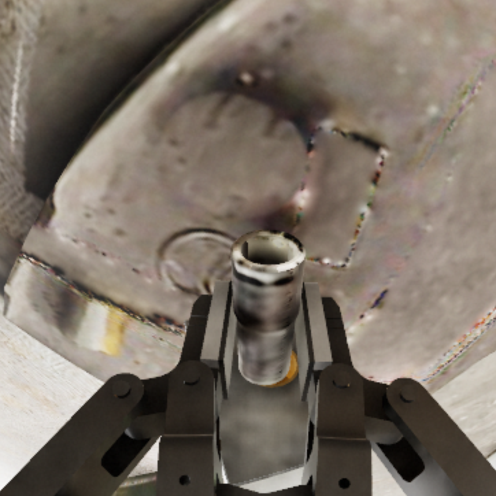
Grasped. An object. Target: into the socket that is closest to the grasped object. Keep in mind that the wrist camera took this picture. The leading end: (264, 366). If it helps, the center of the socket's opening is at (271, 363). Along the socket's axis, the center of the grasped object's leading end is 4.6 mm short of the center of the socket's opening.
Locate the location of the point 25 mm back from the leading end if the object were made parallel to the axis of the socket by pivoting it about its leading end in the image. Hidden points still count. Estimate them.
(265, 323)
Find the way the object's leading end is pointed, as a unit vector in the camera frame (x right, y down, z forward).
[0.01, 0.82, 0.57]
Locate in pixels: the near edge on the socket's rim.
(270, 384)
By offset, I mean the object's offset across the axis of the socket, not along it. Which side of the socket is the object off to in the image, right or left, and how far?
Left, 2.9 mm
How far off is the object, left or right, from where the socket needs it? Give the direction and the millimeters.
2.9 mm left
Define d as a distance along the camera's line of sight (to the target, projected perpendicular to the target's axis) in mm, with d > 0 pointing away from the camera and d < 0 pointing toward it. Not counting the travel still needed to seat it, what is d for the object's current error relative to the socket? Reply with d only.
-5.0
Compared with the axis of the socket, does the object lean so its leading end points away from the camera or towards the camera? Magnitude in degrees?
1° away
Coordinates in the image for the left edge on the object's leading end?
(238, 365)
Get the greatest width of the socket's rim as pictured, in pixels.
51
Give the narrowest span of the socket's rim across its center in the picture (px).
39
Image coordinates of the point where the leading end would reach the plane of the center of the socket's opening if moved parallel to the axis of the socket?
(264, 372)
